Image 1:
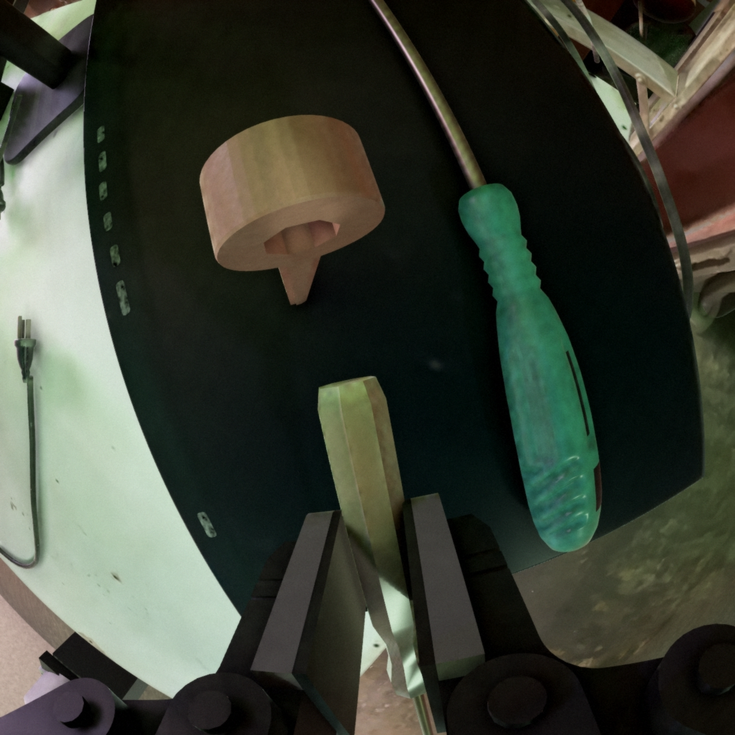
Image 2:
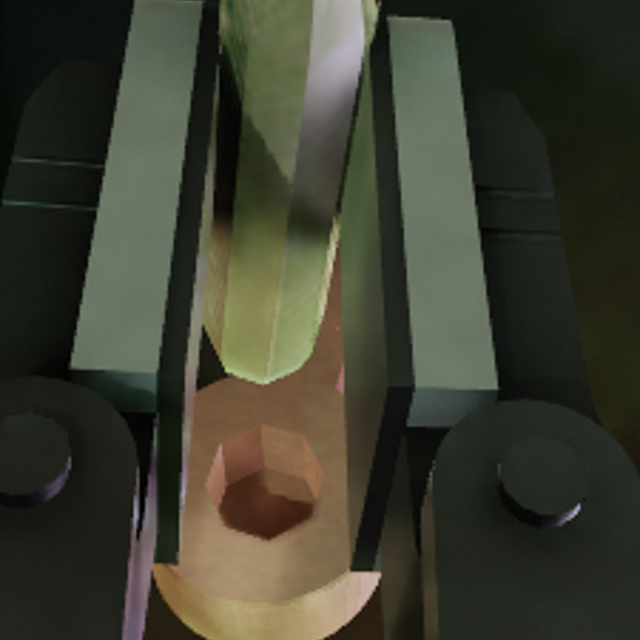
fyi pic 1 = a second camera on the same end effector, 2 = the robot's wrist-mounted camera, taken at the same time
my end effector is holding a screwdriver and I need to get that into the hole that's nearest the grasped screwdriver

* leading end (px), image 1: [346, 382]
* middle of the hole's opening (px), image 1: [301, 238]
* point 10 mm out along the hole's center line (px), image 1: [318, 296]
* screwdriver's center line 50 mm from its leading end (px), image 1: [398, 616]
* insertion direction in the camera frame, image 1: [-0.29, -0.95, -0.06]
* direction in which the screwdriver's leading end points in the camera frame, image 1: [-0.20, -0.98, -0.04]
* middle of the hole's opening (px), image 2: [264, 480]
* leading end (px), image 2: [260, 336]
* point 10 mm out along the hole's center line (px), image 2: [261, 438]
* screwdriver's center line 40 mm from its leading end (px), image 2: [288, 74]
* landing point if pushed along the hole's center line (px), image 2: [269, 450]
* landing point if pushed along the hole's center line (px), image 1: [304, 244]

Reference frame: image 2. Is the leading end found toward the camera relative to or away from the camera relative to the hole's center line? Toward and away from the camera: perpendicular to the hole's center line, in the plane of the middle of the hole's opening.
away

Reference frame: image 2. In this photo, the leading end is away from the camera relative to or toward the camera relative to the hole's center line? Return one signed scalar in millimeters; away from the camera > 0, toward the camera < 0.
3.6

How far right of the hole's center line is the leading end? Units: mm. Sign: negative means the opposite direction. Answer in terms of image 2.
0.8

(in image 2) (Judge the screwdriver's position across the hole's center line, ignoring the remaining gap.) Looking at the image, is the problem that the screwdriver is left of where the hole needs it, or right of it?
It's right of it.

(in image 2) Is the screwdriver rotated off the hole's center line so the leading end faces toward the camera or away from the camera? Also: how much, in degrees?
away, 2 degrees

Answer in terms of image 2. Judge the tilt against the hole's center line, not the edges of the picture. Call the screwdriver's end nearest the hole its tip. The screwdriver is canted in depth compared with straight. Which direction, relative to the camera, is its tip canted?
Away from the camera

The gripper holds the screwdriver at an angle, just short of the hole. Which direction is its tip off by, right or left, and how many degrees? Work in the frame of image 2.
Left, 5 degrees

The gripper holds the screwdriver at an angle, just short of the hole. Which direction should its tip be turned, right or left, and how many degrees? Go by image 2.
Right, 5 degrees
